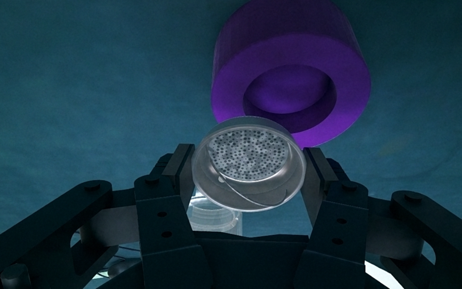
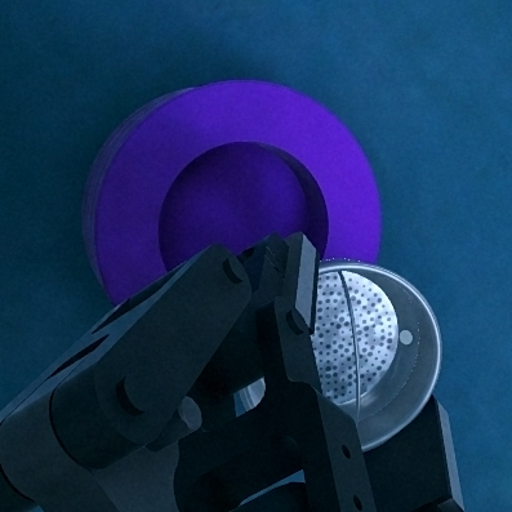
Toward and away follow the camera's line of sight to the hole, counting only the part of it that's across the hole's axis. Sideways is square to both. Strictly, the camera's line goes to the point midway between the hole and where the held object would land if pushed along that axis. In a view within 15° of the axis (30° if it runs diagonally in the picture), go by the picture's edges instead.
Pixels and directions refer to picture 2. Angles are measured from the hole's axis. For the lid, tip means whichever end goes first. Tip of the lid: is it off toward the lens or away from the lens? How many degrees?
Away from the lens, 2°
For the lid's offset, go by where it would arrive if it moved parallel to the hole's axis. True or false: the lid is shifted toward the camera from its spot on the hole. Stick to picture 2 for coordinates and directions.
False
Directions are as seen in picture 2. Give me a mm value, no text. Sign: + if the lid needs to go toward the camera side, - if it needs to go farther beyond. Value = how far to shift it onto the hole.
20.5
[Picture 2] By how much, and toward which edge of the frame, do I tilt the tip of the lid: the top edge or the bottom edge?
12° toward the bottom edge
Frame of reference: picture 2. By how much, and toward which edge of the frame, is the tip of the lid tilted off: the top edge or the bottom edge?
12° toward the top edge
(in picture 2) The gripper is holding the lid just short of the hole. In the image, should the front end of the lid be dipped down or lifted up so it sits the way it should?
down
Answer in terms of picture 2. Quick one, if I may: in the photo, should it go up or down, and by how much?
Up, 15.5 mm
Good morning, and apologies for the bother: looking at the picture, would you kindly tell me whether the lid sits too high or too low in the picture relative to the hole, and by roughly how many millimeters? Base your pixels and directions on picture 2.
Too low, by 15.5 mm
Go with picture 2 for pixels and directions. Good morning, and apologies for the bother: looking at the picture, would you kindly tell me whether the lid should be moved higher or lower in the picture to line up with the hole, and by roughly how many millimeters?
Higher, by 15.5 mm
